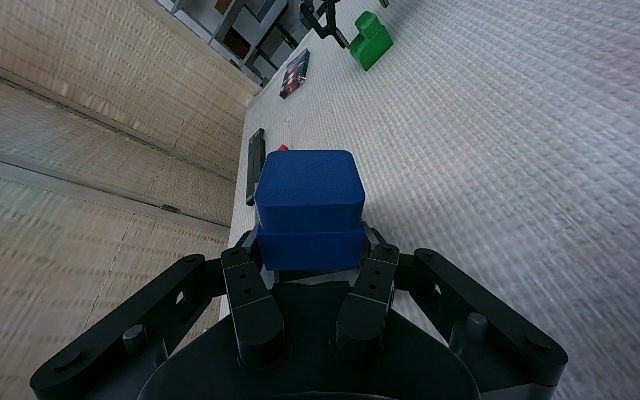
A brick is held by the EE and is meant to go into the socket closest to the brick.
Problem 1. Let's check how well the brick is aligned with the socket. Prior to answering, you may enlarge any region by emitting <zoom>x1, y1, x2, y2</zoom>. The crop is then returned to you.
<zoom>210, 160, 400, 350</zoom>
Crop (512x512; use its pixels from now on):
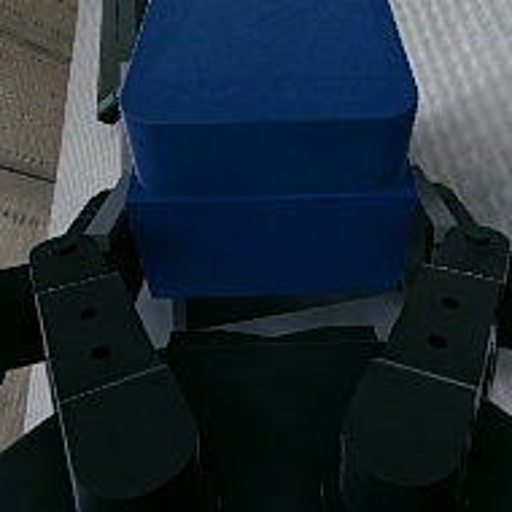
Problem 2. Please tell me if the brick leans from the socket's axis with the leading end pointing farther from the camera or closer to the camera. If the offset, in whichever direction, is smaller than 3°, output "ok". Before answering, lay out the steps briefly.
If it were straight, the brick would be seen about 31° from end-on
It's seen about 40° from end-on
Its back end leans 40 - 31 = 9° farther from the camera, so its leading end points closer to the camera
So: Closer
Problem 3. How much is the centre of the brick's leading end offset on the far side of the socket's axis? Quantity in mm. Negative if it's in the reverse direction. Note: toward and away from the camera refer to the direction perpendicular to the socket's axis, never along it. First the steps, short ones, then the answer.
Leading end at (274, 200), socket at (272, 210)
Gap along the axis ≈ 7.8 mm
Pushed straight in, it lands at (274, 213)
Its miss has a component of 2.5 px closer to the camera
Scale that way ≈ 2.87 px/mm
Offset = 2.5 / 2.87 = 0.9 mm
So: -0.9
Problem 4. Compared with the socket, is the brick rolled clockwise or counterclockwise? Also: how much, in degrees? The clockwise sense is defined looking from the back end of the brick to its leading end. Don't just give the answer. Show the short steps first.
Across its leading end, its midline runs from (167, 203) to (379, 197)
Matched to the socket, that would run from (166, 216) to (375, 185)
So it's rolled about 9° clockwise
So: 9° clockwise
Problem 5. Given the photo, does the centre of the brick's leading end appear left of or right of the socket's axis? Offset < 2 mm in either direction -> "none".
none
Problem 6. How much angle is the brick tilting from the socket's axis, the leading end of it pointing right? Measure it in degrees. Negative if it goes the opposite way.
0
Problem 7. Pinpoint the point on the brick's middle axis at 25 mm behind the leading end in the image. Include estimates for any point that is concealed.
(272, 139)
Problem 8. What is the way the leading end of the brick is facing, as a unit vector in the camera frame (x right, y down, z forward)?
[-0.01, 0.76, 0.65]
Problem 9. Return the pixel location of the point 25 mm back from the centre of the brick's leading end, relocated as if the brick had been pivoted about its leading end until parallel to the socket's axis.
(273, 150)
